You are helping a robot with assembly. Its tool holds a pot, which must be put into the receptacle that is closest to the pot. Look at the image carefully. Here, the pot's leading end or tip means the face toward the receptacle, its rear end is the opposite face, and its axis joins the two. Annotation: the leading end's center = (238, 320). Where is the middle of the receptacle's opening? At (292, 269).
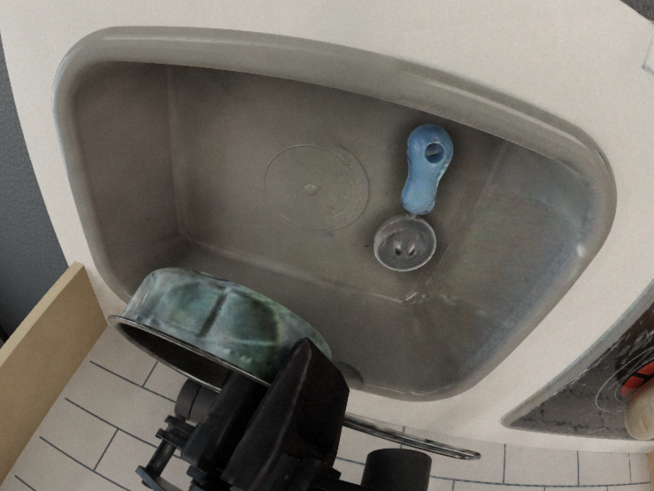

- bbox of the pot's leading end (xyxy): [154, 264, 330, 360]
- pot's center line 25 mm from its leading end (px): (214, 370)
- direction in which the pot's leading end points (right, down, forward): [0.41, -0.78, 0.48]
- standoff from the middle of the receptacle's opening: 19.7 mm
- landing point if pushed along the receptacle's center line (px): (253, 288)
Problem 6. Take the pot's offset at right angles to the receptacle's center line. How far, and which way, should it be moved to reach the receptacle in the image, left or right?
13.1 mm right
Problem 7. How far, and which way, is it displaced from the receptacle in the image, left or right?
13.1 mm left
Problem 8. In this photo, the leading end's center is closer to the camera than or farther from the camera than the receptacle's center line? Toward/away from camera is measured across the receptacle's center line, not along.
farther
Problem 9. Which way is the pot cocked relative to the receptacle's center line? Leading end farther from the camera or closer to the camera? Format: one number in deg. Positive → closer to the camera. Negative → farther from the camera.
16
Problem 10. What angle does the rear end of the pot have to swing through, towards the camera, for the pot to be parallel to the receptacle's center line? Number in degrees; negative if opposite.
16
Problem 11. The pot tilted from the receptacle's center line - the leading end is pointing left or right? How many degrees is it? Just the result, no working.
right, 1°
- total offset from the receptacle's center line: 25.9 mm
